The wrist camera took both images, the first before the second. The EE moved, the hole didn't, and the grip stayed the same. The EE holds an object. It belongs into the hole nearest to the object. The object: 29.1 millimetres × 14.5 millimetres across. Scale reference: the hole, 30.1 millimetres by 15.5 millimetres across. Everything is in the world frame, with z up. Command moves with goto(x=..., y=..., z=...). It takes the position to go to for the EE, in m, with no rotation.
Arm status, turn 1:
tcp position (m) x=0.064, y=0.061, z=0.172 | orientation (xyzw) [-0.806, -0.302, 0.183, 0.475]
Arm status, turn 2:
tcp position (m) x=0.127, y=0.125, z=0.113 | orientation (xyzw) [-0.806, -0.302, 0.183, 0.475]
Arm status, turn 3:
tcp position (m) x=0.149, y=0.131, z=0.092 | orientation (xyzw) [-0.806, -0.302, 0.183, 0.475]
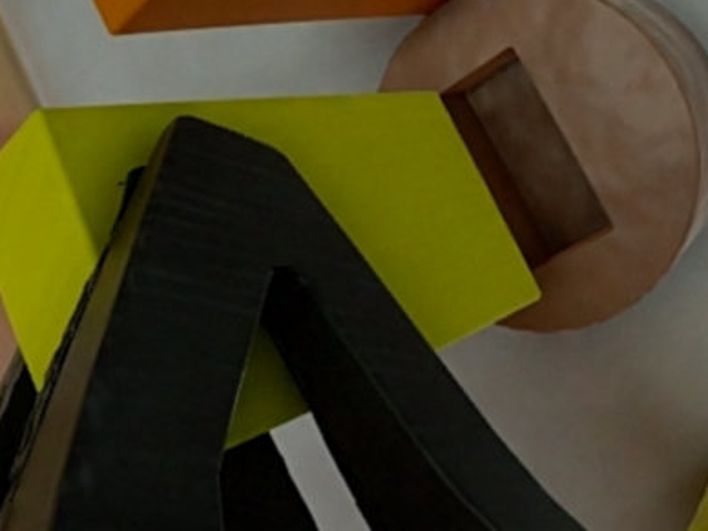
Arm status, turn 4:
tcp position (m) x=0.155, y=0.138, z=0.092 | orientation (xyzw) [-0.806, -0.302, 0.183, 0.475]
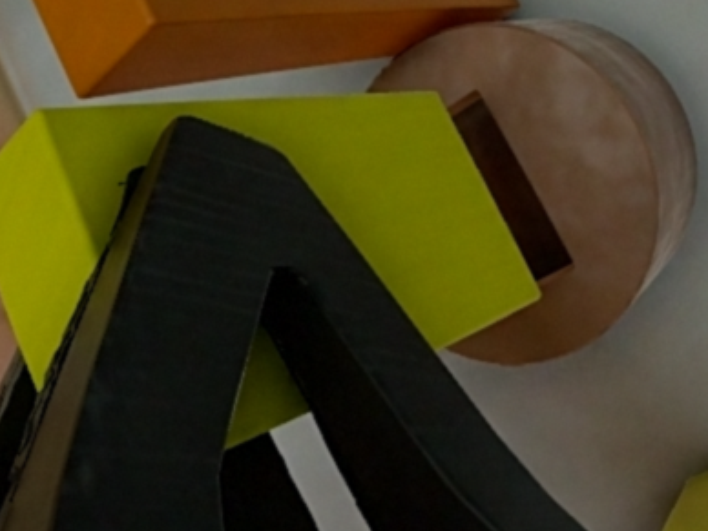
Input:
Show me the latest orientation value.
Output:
[-0.806, -0.302, 0.183, 0.475]

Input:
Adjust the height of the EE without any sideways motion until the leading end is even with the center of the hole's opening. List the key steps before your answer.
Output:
Now at x=0.155, y=0.138, z=0.092
Move by x=0.000, y=0.000, z=-0.021
x: 0.155 + 0.000 = 0.155
y: 0.138 + 0.000 = 0.138
z: 0.092 - 0.021 = 0.071
Answer: goto(x=0.155, y=0.138, z=0.071)

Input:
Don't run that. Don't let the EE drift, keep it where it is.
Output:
goto(x=0.155, y=0.138, z=0.092)

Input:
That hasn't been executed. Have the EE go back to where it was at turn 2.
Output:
goto(x=0.127, y=0.125, z=0.113)
